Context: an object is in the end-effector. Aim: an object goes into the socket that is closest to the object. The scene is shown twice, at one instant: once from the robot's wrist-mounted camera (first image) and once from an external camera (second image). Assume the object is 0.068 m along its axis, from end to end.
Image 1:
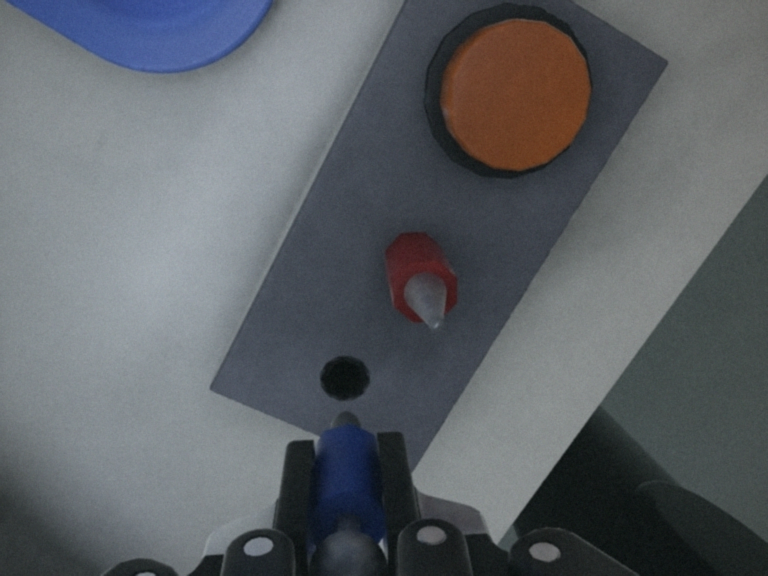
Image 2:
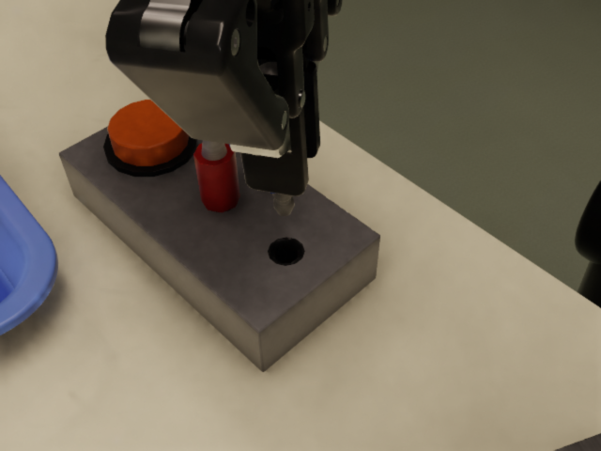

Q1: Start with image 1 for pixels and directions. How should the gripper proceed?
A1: Swing the object's rear end 2 degrees away from the camera, pivoting on its leading end. Then push it straight in.
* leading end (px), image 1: [346, 419]
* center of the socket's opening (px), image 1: [345, 378]
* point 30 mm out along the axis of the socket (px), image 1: [346, 431]
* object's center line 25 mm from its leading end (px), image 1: [346, 469]
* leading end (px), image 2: [284, 212]
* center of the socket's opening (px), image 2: [286, 251]
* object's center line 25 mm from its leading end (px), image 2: [280, 164]
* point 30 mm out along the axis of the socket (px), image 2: [284, 200]
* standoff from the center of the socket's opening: 24 mm
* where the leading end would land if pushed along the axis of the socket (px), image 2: [286, 251]
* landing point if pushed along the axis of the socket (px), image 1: [344, 379]
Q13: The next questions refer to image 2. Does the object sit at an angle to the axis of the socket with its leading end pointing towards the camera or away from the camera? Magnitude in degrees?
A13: 0 degrees
